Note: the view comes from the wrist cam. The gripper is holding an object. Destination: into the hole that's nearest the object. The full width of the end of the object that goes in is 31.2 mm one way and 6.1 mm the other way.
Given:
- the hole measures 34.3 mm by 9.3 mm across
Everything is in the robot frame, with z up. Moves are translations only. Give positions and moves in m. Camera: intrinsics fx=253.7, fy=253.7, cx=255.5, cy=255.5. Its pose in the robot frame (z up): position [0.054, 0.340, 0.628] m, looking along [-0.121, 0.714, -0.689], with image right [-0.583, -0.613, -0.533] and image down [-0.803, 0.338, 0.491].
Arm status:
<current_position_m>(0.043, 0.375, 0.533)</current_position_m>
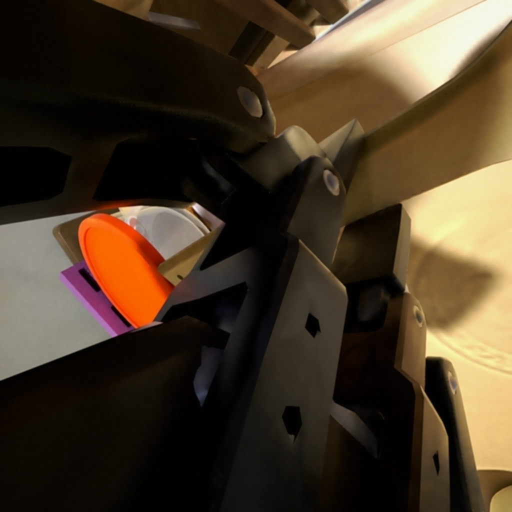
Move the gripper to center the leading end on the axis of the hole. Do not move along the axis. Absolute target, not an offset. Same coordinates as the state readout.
(0.043, 0.375, 0.533)

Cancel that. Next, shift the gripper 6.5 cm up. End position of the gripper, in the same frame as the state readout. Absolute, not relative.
(0.043, 0.375, 0.598)
